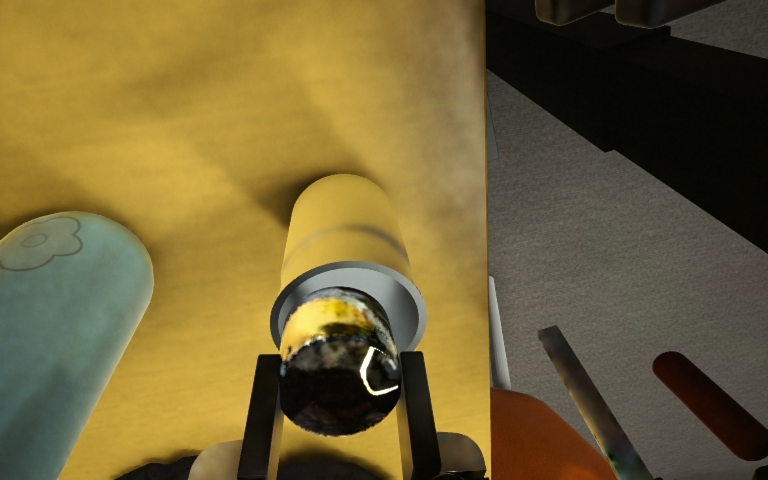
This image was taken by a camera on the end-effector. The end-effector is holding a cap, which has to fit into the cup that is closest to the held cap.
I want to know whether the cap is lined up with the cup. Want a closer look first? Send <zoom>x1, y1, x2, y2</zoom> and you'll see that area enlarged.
<zoom>180, 170, 470, 460</zoom>
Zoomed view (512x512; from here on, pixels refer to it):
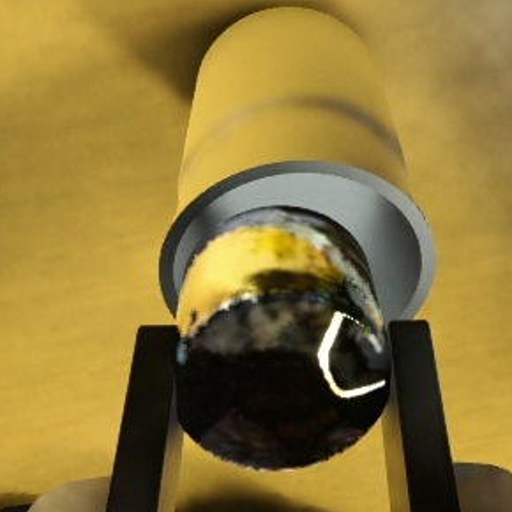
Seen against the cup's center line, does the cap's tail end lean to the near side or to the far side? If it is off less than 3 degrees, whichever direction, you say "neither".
near side
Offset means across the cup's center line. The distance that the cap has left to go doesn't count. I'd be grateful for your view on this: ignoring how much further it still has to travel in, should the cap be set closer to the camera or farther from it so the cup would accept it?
farther
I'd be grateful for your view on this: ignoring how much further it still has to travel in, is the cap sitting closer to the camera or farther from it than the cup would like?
closer
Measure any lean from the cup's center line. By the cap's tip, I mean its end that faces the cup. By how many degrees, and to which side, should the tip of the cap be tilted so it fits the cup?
2° to the right
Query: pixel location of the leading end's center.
[277, 287]
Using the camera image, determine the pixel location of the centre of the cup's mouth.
[299, 271]
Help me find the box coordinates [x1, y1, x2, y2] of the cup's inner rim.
[173, 170, 420, 357]
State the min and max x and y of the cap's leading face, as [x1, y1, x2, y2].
[181, 203, 370, 363]
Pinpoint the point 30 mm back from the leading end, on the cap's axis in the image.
[284, 391]
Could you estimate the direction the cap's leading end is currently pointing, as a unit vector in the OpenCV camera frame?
[-0.13, -0.39, 0.91]
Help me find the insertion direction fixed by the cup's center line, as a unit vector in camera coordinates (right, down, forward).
[-0.10, -0.52, 0.85]
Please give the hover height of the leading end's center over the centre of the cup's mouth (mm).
7.7 mm
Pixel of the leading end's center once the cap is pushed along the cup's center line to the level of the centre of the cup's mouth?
[276, 261]
